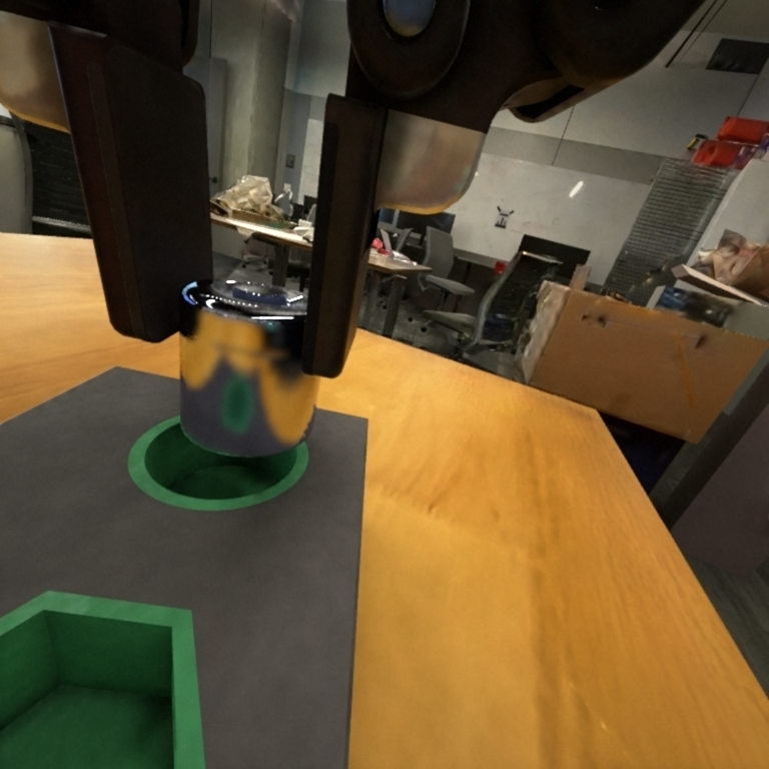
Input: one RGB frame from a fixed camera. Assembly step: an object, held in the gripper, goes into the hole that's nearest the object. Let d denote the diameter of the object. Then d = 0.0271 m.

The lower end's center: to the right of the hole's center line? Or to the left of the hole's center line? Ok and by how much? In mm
Right, 4 mm
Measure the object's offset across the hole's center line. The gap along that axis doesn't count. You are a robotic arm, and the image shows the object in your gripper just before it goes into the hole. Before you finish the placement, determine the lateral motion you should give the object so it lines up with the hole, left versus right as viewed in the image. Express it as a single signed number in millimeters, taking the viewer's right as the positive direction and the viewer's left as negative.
-4 mm
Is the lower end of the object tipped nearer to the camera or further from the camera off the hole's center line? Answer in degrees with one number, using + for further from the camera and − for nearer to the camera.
-1
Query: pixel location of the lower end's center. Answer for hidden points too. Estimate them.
(251, 420)
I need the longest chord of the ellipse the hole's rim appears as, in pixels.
153 px
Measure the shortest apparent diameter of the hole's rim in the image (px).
85 px
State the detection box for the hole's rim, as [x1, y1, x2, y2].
[144, 414, 297, 499]
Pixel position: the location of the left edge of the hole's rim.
(146, 448)
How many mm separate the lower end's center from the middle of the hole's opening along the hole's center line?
8 mm
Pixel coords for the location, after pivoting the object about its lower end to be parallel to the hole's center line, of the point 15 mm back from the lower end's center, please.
(257, 358)
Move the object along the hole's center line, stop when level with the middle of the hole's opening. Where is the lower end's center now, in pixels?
(248, 450)
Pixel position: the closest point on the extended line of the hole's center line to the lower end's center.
(229, 419)
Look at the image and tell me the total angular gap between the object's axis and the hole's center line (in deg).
1 degree
